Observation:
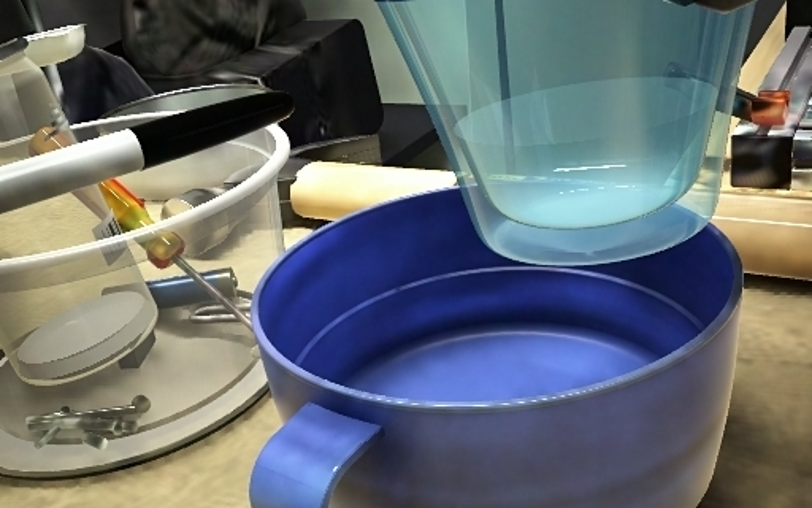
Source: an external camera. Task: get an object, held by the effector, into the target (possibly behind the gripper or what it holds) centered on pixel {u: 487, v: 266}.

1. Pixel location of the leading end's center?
x=594, y=225
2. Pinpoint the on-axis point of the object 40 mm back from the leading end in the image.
x=574, y=48
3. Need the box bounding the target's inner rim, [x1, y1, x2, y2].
[260, 181, 734, 400]
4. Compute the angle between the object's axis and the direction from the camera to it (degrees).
70 degrees
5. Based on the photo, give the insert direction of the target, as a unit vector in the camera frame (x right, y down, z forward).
[0.13, 0.90, 0.42]
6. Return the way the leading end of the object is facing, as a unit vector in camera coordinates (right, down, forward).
[0.18, 0.92, 0.34]
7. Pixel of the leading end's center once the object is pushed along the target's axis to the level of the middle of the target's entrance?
x=595, y=240
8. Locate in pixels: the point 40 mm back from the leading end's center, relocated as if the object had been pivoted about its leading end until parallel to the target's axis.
x=587, y=49
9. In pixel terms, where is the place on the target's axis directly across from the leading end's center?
x=486, y=251
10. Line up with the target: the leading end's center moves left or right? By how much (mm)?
Left, 24 mm
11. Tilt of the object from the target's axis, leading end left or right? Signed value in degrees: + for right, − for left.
4
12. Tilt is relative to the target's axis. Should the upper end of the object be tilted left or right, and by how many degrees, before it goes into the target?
Right, 4 degrees
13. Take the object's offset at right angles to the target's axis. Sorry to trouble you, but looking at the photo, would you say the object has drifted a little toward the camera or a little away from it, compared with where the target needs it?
away
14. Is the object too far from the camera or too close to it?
Too far from the camera, by 10 mm.
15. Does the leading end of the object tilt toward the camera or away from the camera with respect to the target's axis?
Toward
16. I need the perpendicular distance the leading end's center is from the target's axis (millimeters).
26 mm
